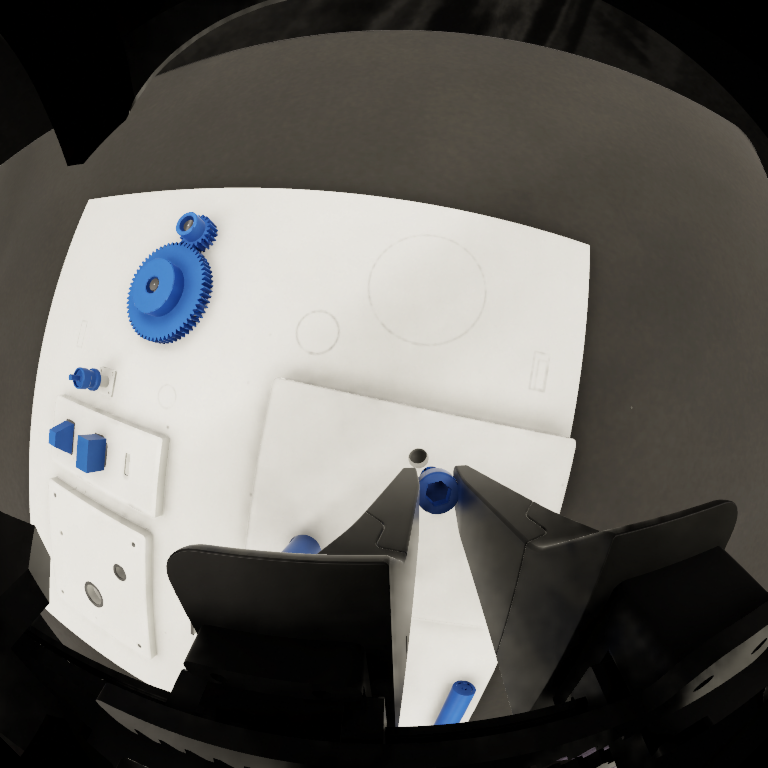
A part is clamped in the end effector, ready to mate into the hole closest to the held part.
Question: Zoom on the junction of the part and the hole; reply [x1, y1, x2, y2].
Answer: [380, 420, 480, 520]
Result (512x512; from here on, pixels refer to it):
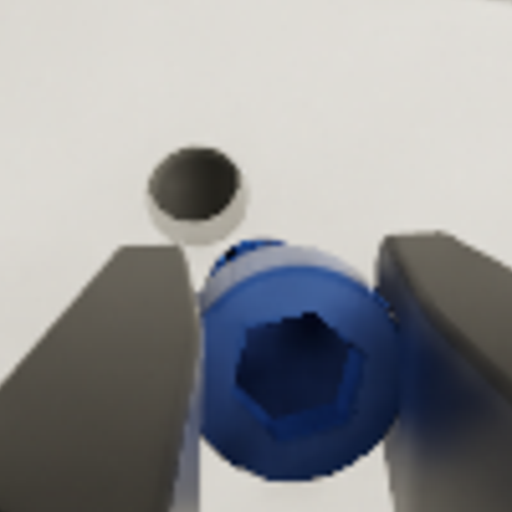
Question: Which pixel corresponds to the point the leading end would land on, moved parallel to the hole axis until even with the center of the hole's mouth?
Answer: (237, 222)
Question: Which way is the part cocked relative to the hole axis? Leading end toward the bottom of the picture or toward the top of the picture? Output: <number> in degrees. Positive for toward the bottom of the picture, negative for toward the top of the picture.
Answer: +1
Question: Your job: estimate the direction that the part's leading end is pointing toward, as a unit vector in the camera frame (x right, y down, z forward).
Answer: [0.06, 0.09, 0.99]
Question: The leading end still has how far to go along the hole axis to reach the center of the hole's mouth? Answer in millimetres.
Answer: Hard to tell when looking along the axis: probably 29 to 46 mm. A side view would help.
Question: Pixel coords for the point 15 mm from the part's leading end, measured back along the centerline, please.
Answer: (276, 330)
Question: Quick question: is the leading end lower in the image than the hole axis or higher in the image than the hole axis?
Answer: lower
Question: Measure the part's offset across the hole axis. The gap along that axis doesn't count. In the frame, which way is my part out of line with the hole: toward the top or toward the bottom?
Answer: bottom
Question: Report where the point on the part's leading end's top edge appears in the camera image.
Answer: (260, 235)
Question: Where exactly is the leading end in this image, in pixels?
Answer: (259, 292)
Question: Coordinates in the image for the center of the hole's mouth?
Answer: (197, 196)
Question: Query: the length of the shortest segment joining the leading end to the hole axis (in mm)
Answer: 4.3 mm
